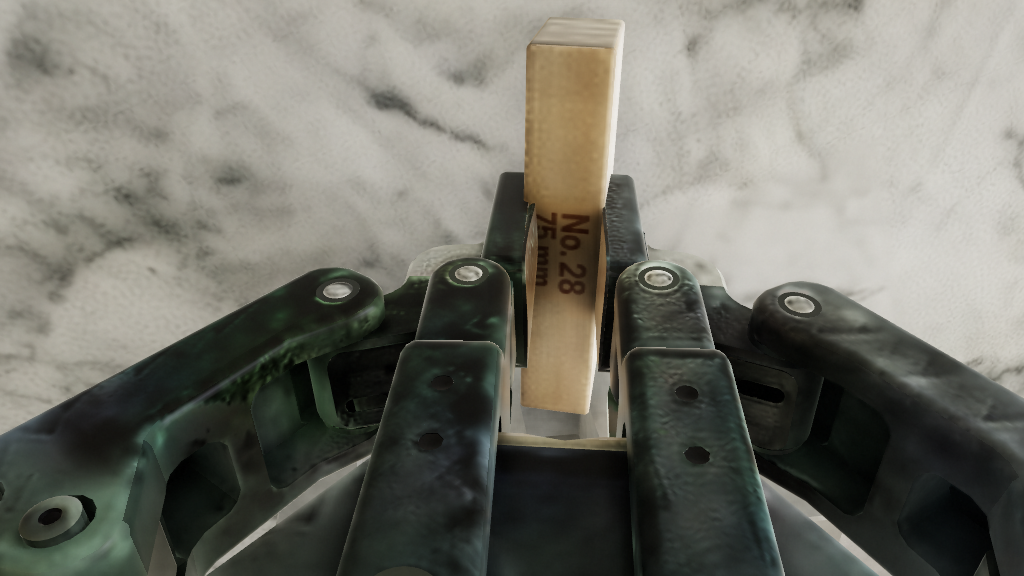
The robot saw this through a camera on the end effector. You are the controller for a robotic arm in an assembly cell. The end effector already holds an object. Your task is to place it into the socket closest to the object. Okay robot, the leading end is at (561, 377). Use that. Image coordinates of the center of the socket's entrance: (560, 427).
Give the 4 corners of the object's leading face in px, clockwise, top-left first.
(537, 342), (598, 349), (588, 417), (519, 408)
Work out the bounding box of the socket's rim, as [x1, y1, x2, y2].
[517, 387, 609, 473]
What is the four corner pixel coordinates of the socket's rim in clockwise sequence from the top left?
(517, 392), (582, 387), (609, 466), (535, 473)
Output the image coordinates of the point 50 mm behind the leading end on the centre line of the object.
(572, 166)
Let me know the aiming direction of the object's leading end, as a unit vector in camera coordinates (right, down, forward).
[-0.01, 0.86, 0.50]
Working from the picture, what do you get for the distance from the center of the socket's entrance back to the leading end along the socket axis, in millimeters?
7.5 mm
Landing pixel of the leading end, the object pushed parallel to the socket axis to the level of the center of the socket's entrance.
(559, 402)
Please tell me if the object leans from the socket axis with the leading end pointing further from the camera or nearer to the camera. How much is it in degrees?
Nearer, 1°
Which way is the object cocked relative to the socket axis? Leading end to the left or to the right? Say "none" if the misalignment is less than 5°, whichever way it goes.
none
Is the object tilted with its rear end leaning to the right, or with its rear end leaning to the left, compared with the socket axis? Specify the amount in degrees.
Left, 1°
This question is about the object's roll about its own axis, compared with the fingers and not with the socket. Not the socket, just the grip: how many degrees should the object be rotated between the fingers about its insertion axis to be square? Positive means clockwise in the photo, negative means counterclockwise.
-7°
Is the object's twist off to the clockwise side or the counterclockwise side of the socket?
clockwise
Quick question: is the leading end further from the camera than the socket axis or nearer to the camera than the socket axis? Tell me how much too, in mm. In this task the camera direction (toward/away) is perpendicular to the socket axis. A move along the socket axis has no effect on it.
Further, 8.2 mm
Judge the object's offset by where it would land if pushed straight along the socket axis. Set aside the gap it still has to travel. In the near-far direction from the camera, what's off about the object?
It's too far from the camera.
